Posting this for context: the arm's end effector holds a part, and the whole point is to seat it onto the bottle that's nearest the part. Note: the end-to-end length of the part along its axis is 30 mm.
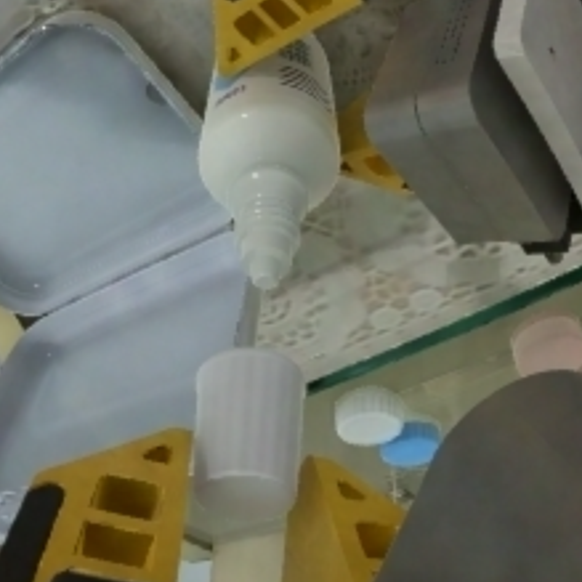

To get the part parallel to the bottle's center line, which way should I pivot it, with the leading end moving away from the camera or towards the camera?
Towards
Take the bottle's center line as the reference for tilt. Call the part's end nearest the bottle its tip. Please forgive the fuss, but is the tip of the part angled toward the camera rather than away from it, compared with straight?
No
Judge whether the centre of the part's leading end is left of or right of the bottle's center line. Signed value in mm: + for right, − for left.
-2.1
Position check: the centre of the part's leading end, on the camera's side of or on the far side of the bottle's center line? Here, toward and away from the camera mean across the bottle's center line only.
Far side
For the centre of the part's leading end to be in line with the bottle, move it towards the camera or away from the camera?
Towards
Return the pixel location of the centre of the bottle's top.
(265, 283)
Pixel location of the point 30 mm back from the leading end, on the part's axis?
(244, 500)
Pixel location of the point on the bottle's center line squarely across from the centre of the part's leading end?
(261, 374)
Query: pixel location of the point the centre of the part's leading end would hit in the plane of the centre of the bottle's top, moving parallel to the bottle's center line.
(256, 292)
